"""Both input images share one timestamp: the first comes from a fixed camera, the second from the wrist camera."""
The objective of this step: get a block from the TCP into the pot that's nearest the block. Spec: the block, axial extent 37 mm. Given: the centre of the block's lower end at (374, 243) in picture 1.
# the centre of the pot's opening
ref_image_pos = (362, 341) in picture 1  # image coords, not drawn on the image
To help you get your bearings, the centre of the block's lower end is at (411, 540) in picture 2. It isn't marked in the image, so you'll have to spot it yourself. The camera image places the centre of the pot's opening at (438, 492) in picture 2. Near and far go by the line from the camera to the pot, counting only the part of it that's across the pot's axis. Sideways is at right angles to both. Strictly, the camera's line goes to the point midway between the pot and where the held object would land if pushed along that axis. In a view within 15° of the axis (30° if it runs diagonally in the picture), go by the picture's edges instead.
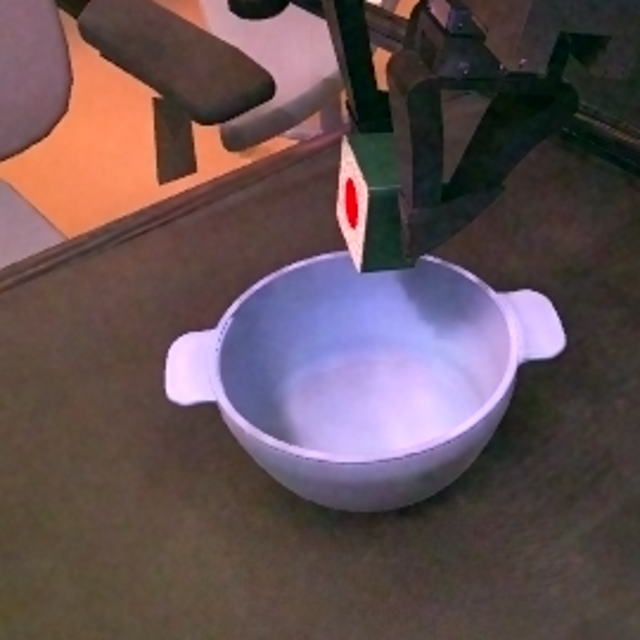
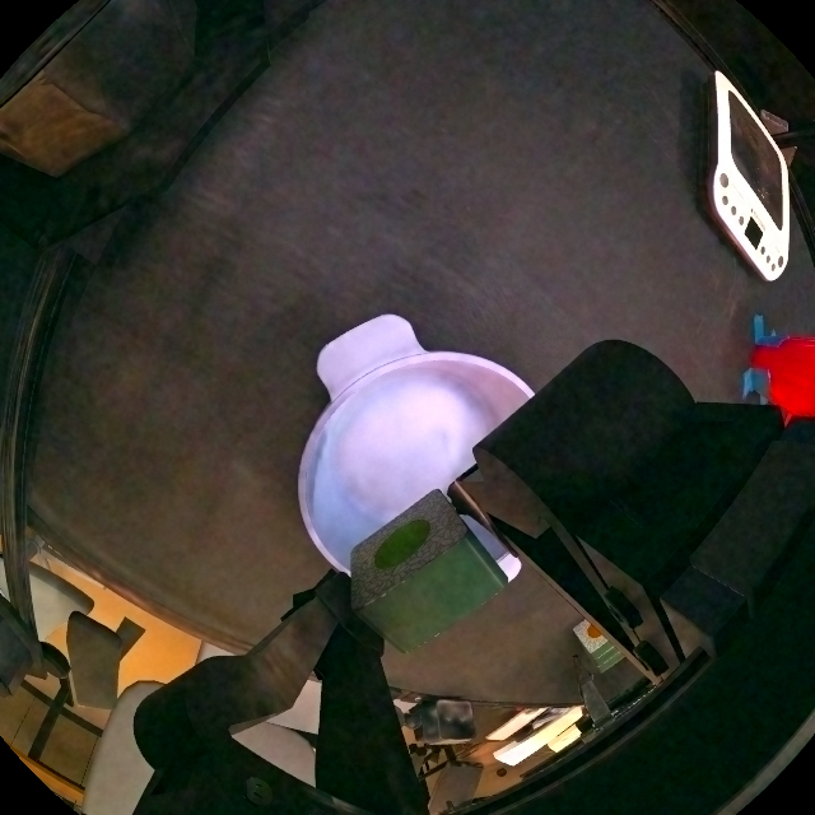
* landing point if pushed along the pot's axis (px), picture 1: (379, 312)
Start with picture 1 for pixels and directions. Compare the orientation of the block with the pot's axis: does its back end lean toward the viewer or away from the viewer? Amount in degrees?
toward, 2°
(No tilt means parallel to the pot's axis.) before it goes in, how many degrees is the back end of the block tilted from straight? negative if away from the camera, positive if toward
+2°
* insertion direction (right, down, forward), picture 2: [-0.17, -0.24, 0.95]
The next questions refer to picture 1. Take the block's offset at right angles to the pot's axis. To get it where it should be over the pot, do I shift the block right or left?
left
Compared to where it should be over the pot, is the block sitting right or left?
right
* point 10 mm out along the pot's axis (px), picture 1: (360, 322)
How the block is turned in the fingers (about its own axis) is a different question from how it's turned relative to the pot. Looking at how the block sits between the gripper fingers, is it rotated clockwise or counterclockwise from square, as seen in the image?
Clockwise
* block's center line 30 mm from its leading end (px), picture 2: (428, 586)
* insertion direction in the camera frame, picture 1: [0.06, 0.73, 0.68]
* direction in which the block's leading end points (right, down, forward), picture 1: [-0.10, 0.70, 0.70]
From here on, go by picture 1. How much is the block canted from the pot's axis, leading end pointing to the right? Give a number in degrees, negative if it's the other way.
-9
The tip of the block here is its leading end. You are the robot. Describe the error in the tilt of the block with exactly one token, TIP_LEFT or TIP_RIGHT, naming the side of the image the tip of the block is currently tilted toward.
TIP_LEFT
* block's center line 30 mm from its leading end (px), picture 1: (382, 176)
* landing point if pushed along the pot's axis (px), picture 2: (396, 494)
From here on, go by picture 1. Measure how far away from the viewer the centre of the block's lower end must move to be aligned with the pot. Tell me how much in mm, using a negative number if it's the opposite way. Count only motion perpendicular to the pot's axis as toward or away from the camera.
-17
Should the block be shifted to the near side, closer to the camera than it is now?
Yes
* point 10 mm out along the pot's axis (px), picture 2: (444, 503)
